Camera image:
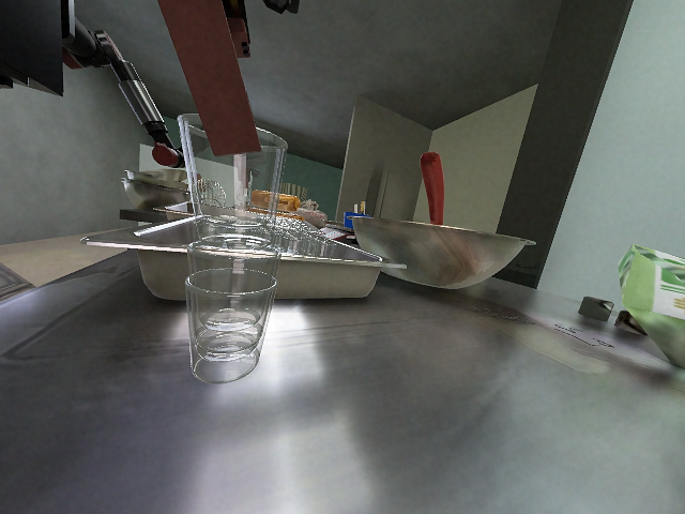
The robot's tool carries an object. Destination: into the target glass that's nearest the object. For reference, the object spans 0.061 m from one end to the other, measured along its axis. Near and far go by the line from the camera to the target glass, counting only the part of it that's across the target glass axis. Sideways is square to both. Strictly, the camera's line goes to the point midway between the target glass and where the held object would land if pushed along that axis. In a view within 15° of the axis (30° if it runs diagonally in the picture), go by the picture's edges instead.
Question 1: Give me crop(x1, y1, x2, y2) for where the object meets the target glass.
crop(140, 140, 310, 310)
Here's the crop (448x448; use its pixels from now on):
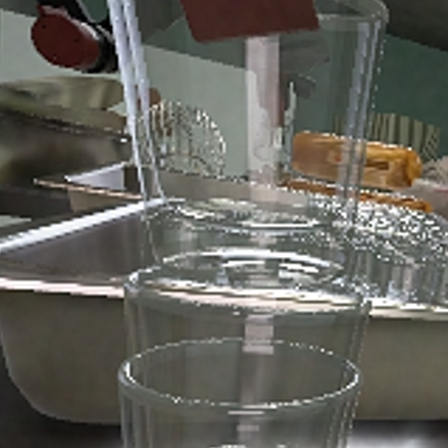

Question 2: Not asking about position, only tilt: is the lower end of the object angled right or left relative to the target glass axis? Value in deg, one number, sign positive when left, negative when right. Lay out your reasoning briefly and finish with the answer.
Lower end at [259, 267]
30 mm back along its center line: [258, 135]
If it were straight, that would be at [271, 137]
The difference has a component of 13.3 px left
At about 5.06 px/mm, that's 13.3 / 5.06 = 2.6 mm
Its upper end leans asin(2.6 / 30) = 5° that way, so its lower end points right
So: -5

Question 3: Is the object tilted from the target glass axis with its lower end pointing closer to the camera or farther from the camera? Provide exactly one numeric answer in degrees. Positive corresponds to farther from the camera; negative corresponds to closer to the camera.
5
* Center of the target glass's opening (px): [259, 286]
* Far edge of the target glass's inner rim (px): [261, 270]
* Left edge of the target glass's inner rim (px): [136, 275]
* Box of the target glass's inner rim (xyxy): [135, 267, 363, 309]
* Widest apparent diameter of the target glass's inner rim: 229 px
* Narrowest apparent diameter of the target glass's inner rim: 37 px
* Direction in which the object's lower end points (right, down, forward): [-0.13, 0.95, 0.28]
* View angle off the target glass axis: 80°
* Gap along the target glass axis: 4.3 mm
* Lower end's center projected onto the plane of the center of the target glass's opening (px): [257, 285]
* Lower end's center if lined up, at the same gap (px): [261, 268]
